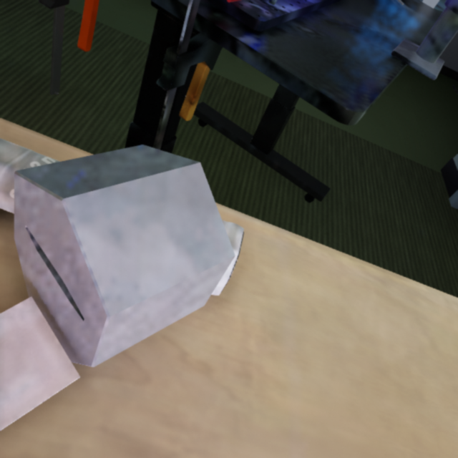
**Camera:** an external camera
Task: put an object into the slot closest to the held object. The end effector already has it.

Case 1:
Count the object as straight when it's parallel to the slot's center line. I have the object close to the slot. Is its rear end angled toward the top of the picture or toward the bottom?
Bottom
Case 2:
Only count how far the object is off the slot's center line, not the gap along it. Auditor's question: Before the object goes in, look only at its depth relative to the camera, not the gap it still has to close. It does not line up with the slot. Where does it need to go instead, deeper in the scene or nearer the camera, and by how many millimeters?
Nearer the camera, 17.2 mm
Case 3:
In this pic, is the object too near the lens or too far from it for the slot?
Too far
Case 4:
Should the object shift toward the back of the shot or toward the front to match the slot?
Toward the front
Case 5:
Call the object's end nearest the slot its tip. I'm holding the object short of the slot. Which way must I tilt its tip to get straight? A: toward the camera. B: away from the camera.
B
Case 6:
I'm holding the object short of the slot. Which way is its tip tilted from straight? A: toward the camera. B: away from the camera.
A
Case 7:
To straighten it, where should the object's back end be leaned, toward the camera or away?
It should be leaned toward the camera.
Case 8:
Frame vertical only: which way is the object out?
Toward the bottom
